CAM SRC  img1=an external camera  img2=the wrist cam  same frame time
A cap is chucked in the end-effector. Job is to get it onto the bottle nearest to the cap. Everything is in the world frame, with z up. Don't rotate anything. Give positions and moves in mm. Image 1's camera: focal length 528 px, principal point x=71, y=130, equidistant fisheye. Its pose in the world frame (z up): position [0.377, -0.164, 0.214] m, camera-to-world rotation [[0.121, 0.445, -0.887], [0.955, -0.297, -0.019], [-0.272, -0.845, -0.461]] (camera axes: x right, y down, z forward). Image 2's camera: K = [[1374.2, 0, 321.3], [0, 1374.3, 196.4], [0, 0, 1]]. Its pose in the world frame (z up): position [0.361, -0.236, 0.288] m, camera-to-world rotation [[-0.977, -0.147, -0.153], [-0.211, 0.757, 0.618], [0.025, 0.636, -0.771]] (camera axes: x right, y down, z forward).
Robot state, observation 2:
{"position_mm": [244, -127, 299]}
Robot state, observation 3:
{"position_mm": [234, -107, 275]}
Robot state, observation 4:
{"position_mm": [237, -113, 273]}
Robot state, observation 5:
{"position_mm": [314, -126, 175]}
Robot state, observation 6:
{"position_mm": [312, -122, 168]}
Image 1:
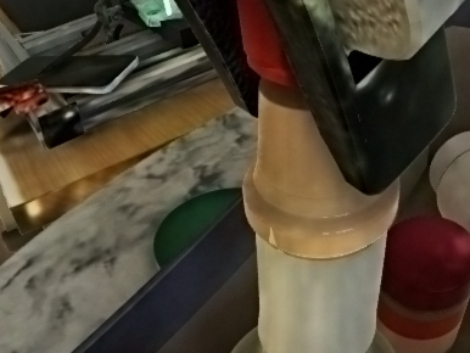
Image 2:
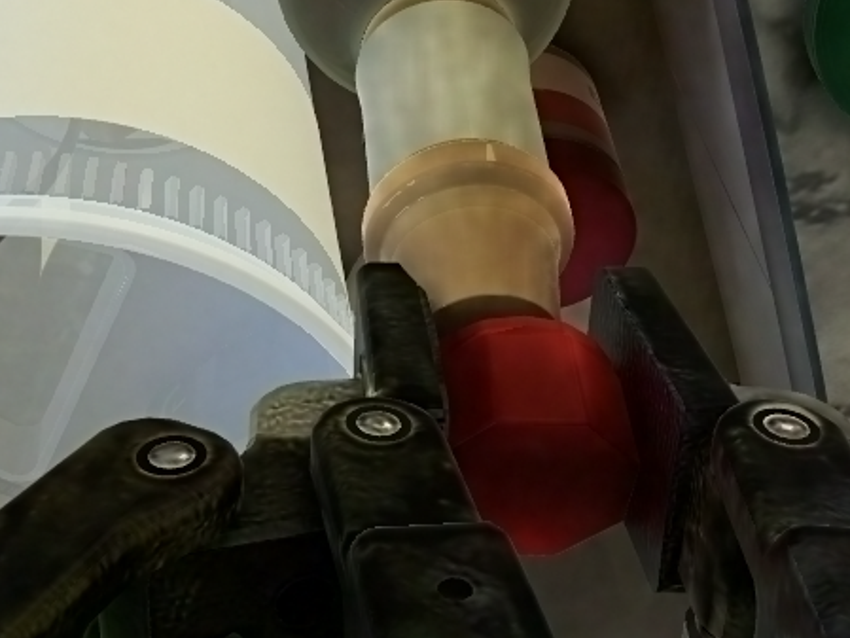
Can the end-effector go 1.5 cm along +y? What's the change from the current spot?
[0, 15, 0]
